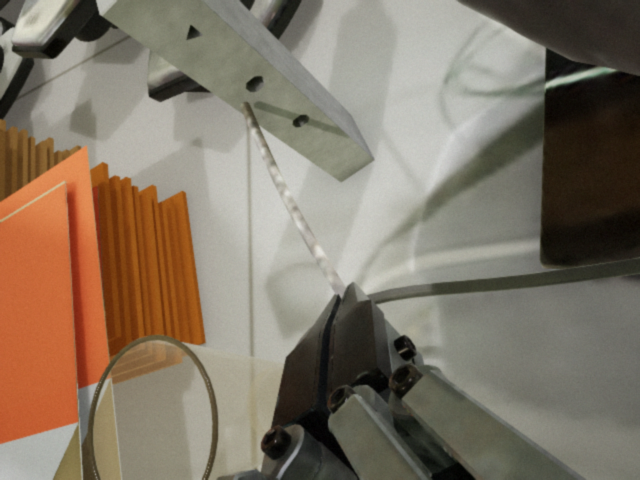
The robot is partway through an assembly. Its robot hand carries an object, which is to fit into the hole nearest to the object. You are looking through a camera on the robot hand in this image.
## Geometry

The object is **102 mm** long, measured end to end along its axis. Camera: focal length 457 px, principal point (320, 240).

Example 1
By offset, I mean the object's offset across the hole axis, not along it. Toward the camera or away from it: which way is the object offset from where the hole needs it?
Away
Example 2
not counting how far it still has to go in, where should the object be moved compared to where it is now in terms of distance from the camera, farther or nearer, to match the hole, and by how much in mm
nearer, 4.7 mm
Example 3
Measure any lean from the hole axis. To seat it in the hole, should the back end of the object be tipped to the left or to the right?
left
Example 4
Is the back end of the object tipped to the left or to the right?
right
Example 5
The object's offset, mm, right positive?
-7.1 mm
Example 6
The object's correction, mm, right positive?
7.1 mm
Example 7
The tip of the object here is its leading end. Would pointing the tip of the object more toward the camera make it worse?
No
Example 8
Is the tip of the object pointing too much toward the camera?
No
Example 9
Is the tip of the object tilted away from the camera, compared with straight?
Yes
